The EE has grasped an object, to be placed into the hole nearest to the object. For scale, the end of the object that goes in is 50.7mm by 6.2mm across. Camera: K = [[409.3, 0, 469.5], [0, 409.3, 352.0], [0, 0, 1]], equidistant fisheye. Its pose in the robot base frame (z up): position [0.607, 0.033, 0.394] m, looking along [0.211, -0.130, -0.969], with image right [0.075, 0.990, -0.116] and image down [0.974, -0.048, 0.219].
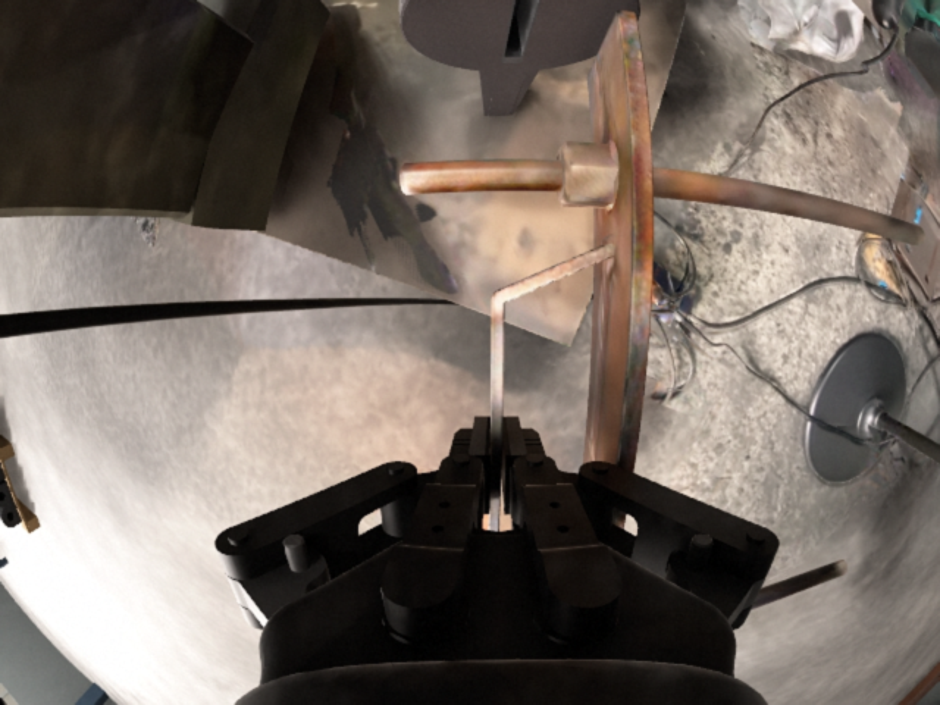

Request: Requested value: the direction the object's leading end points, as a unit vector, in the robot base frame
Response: [-1.00, 0.06, -0.02]
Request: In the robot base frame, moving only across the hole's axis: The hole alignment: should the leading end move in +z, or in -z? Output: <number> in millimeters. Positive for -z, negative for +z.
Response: -0.9
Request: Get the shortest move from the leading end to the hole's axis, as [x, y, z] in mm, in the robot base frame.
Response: [0.0, -29.1, 0.9]
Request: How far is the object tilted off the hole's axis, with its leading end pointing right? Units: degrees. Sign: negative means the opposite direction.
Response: 3
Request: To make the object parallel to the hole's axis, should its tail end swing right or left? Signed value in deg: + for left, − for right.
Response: -3
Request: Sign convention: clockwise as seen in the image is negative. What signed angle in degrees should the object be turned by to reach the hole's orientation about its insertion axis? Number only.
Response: -5
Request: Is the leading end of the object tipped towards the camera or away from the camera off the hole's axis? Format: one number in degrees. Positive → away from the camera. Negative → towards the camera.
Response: 2
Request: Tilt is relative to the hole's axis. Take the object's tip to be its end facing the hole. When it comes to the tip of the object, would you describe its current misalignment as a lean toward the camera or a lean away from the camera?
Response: Away
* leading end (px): [607, 47]
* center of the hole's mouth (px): [521, 24]
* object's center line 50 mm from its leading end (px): [619, 178]
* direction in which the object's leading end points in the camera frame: [-0.01, -0.98, -0.20]
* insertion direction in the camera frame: [-0.08, -0.97, -0.21]
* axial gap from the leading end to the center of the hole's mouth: 9.9 mm
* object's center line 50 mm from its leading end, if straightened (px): [627, 179]
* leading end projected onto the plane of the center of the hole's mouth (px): [603, 24]
